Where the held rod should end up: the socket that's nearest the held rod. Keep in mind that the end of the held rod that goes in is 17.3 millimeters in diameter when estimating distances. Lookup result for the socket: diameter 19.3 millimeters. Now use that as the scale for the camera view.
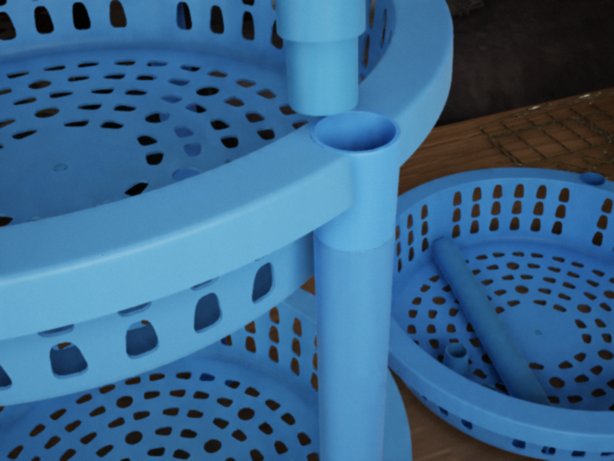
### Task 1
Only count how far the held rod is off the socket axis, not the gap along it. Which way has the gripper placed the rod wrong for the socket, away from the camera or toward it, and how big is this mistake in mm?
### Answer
Away from the camera, 7.0 mm.

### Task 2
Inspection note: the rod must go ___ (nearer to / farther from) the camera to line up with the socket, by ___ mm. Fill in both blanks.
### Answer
Nearer to, 7.0 mm

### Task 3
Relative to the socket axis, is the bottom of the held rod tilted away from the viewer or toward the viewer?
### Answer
toward

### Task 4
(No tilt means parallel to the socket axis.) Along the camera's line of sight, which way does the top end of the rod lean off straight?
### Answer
Away from the camera

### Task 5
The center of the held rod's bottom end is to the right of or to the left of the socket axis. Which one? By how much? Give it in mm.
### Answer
left, 7.7 mm

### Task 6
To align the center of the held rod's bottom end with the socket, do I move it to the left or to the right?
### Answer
right

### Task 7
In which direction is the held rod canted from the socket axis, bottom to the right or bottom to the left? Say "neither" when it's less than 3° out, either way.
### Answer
neither

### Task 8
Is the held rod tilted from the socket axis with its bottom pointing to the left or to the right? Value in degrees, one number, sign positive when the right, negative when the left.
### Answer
1

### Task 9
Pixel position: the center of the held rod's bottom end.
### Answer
[323, 104]

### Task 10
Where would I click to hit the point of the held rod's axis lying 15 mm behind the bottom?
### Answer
[321, 44]

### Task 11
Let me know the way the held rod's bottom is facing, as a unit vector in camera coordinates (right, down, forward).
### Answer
[0.04, 0.88, 0.48]

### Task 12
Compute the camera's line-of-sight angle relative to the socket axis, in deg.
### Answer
61°

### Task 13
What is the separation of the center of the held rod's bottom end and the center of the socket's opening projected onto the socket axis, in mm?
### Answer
3.3 mm

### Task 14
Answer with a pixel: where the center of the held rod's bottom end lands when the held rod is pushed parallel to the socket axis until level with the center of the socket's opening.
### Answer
[323, 116]

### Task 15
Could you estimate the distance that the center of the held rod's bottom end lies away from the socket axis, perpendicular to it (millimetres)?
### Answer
10.5 mm
